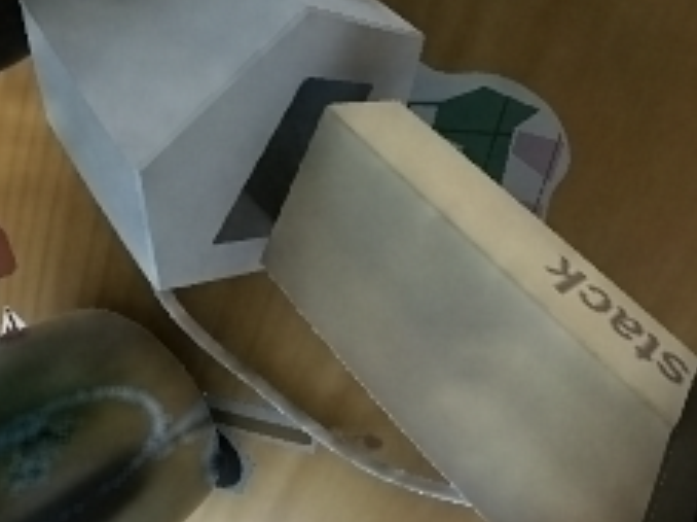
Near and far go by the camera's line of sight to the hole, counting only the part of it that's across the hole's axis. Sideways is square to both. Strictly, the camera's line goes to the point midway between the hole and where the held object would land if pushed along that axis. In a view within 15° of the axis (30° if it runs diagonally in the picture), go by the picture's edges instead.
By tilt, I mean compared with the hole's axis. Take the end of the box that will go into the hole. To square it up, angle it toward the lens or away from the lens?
Toward the lens
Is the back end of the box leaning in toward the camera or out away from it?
toward
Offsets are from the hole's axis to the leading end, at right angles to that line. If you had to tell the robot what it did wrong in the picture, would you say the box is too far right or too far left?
I'd say it's too far right.
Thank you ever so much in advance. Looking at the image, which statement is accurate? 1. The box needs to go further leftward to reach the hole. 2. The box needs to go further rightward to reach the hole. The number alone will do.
1
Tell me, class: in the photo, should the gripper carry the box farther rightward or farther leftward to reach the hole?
It should carry it farther leftward.
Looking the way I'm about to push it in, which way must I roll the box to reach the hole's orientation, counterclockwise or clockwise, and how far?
Clockwise, 8°.
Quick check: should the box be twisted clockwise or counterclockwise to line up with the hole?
clockwise
